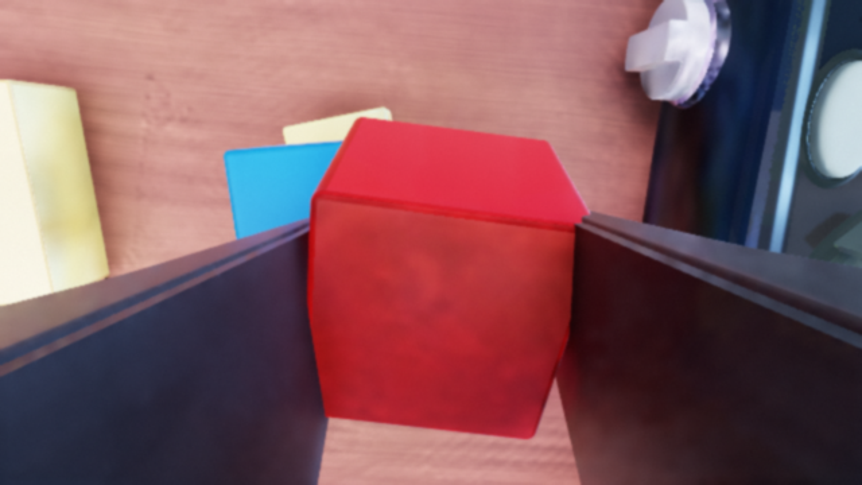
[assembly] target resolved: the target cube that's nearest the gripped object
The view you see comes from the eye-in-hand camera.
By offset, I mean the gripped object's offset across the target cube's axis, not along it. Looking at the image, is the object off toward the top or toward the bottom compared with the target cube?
It's off toward the top of the image.
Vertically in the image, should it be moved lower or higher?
Lower
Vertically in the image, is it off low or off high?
High
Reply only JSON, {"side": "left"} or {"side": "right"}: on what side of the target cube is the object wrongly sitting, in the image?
{"side": "right"}
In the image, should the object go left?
Yes
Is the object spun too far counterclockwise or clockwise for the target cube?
Clockwise
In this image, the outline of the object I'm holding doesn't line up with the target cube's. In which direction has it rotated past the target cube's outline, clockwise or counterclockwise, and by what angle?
Clockwise, 12°.
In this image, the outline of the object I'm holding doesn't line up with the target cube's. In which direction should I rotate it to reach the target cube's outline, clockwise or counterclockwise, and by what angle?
Counterclockwise, 12°.
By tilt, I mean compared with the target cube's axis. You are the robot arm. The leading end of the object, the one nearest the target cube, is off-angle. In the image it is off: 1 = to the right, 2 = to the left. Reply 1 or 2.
1
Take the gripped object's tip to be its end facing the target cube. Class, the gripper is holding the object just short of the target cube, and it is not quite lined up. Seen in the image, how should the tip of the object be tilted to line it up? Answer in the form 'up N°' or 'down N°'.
down 16°
